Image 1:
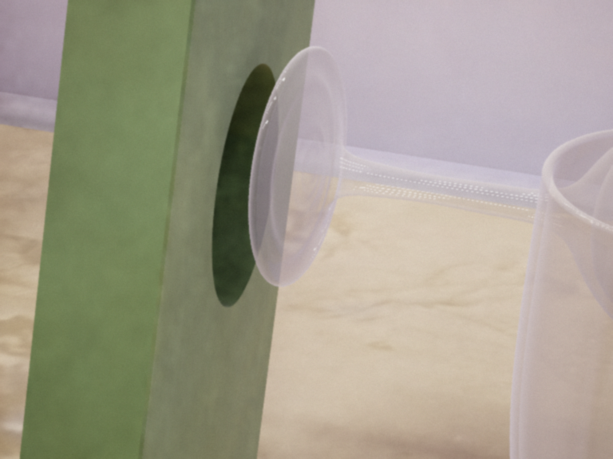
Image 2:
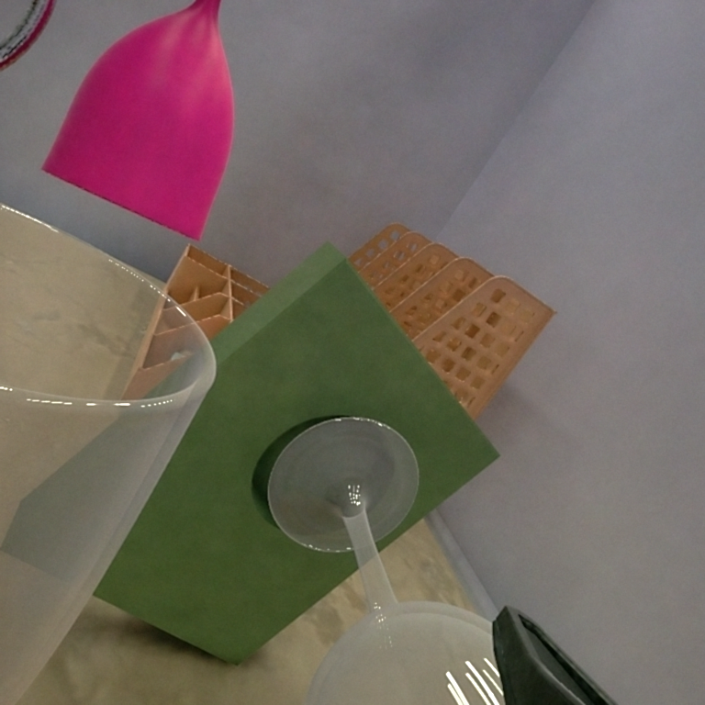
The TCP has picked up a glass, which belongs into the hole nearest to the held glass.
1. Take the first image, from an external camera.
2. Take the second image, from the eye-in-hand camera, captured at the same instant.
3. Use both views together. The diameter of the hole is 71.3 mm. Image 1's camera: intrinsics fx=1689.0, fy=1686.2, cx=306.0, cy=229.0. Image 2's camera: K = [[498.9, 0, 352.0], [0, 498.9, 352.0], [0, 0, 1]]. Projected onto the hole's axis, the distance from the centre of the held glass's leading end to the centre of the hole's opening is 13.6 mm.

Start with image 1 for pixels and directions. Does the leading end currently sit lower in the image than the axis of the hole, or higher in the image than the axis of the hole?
higher
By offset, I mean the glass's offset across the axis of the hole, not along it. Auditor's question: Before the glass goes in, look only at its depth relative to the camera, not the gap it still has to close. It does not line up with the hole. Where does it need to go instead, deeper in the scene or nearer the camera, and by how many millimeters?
Deeper in the scene, 1.8 mm
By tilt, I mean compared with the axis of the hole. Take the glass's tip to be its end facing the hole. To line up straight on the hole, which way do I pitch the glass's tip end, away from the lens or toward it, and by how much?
Toward the lens, 9°
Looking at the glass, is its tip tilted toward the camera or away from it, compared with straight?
away
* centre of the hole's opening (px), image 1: [247, 186]
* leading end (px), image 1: [295, 166]
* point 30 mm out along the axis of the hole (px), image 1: [348, 201]
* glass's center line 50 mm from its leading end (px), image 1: [462, 194]
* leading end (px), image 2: [344, 485]
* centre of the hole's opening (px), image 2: [325, 478]
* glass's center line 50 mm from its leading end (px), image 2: [369, 561]
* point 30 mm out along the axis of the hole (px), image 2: [342, 522]
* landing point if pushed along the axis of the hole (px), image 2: [337, 467]
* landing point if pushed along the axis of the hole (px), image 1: [249, 159]
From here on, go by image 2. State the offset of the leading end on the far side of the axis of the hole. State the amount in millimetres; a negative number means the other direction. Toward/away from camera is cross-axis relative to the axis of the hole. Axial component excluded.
-3.6
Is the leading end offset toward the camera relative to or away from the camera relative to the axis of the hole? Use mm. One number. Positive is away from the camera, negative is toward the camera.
-3.6
